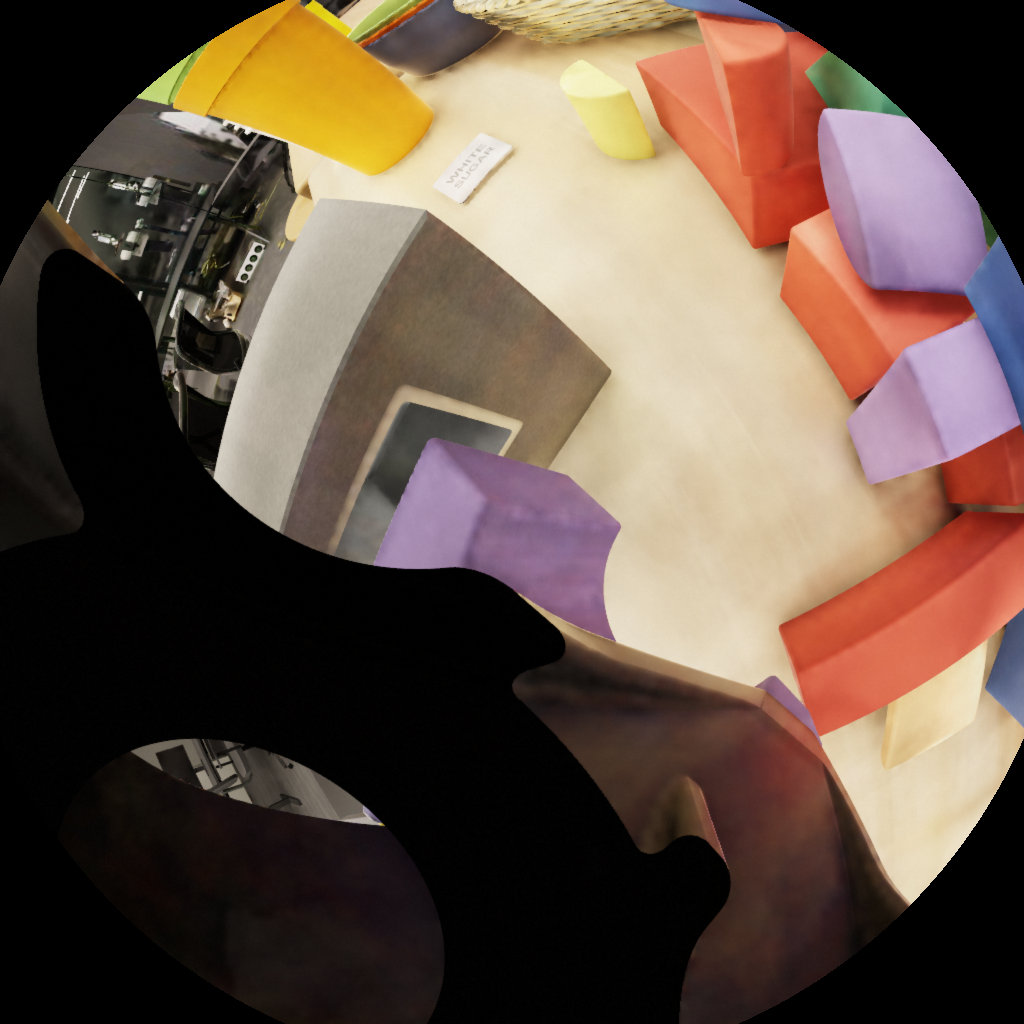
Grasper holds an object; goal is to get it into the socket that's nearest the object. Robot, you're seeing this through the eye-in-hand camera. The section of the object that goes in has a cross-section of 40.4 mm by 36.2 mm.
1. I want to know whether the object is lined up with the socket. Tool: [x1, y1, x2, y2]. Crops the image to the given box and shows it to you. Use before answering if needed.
[290, 330, 650, 690]
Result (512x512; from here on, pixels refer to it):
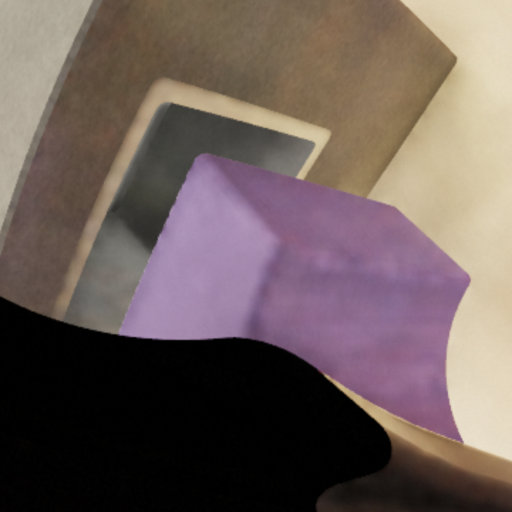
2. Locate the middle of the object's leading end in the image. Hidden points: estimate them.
(245, 296)
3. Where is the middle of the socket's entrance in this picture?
(190, 236)
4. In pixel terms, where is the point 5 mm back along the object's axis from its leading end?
(261, 319)
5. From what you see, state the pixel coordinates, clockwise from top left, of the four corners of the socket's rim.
(160, 100), (318, 141), (210, 318), (52, 347)
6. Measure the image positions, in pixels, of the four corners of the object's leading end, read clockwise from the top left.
(196, 146), (395, 203), (277, 385), (91, 393)
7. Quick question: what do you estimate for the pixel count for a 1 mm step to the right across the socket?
6.3
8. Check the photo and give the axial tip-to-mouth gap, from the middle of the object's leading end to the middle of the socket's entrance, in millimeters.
15.0 mm
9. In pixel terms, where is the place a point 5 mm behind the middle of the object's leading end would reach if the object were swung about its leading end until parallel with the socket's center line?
(268, 319)
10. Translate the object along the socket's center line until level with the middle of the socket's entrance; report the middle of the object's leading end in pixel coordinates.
(185, 233)
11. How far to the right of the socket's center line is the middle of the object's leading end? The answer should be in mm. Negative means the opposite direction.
-0.2
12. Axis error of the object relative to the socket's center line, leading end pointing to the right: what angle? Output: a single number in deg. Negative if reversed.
+7.7
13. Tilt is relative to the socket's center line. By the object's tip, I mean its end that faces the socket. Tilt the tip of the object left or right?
Left
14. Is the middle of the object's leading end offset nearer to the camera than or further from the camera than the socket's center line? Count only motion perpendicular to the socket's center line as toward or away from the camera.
nearer
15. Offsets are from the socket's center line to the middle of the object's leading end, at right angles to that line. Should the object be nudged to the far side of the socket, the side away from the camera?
Yes
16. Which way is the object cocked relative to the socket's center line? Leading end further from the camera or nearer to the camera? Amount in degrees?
further, 14.7°
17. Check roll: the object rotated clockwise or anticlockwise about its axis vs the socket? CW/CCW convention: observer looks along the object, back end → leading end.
anticlockwise
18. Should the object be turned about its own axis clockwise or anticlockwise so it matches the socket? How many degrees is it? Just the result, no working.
clockwise, 2.6°
